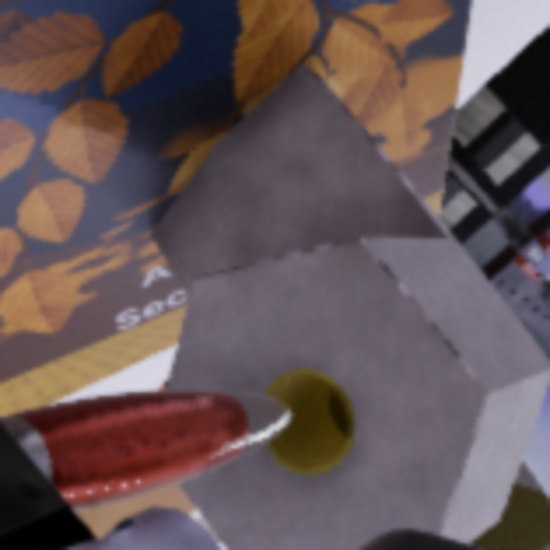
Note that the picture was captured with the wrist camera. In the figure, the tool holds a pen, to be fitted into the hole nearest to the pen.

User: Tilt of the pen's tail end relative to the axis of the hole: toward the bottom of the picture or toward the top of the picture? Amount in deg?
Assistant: 3.2 deg up
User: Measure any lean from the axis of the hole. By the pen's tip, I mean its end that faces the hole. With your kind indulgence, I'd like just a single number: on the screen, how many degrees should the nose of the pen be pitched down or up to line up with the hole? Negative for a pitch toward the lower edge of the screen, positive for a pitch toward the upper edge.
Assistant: +3.2°
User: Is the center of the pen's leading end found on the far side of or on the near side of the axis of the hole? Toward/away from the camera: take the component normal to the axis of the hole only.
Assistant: Near side
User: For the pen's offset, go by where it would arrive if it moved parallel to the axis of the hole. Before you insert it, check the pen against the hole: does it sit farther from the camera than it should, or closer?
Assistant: Closer
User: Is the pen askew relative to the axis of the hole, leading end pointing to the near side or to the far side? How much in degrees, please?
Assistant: 6.7 deg to the near side
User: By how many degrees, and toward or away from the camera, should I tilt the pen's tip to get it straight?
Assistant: 6.7 degrees, away from the camera.
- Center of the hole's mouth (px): (306, 422)
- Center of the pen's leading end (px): (282, 414)
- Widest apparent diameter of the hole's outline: 95 px
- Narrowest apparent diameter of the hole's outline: 84 px
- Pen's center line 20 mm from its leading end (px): (198, 430)
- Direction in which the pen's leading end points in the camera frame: [0.67, -0.15, 0.73]
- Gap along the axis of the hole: 12 mm
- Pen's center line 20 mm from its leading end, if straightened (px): (214, 434)
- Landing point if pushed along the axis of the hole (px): (317, 404)
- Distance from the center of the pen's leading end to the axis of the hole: 4 mm
